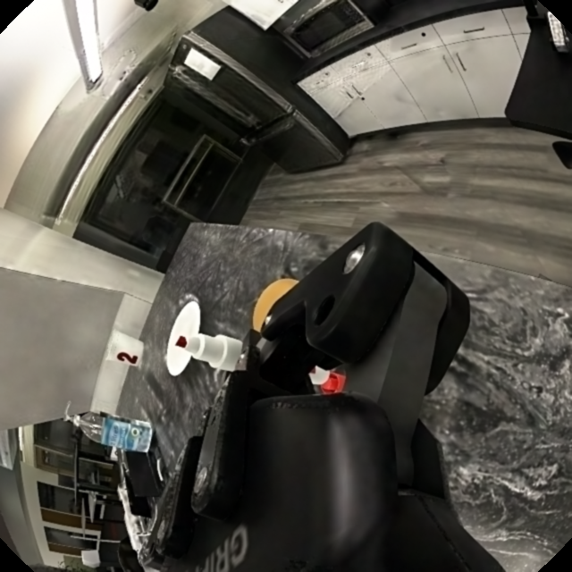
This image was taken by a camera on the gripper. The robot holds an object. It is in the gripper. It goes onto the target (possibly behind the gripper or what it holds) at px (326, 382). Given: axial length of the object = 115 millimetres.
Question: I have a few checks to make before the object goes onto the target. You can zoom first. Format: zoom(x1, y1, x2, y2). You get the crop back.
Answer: zoom(270, 320, 370, 420)
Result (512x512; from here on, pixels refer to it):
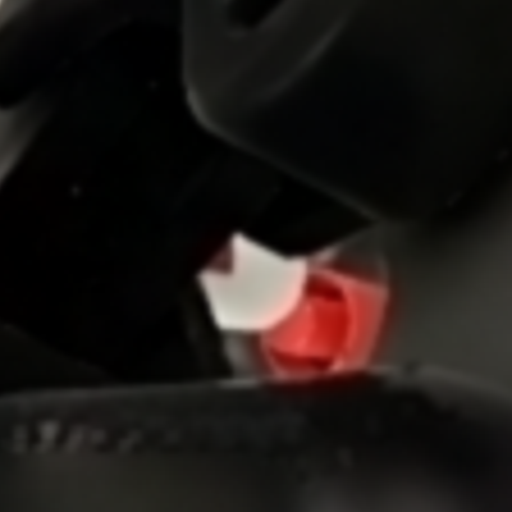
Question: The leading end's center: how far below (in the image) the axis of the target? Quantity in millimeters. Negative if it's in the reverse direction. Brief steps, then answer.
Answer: Leading end at (258, 273), target at (288, 322)
Gap along the axis ≈ 14.1 mm
Pushed straight on, it lands at (315, 285)
Its miss has a component of 41.0 px up in the image
Scale that way ≈ 6.45 px/mm
Offset = 41.0 / 6.45 = 6.4 mm
Answer: -6.4
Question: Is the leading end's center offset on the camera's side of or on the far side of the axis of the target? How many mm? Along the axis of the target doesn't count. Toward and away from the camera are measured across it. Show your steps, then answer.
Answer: Leading end at (258, 273), target at (288, 322)
Gap along the axis ≈ 14.1 mm
Pushed straight on, it lands at (315, 285)
Its miss has a component of 18.8 px towards the camera
Scale that way ≈ 5.15 px/mm
Offset = 18.8 / 5.15 = 3.7 mm
Answer: camera's side, 3.7 mm
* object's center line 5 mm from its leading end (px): (238, 270)
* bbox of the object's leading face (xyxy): [210, 216, 307, 330]
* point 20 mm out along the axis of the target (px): (203, 306)
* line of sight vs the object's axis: 33°
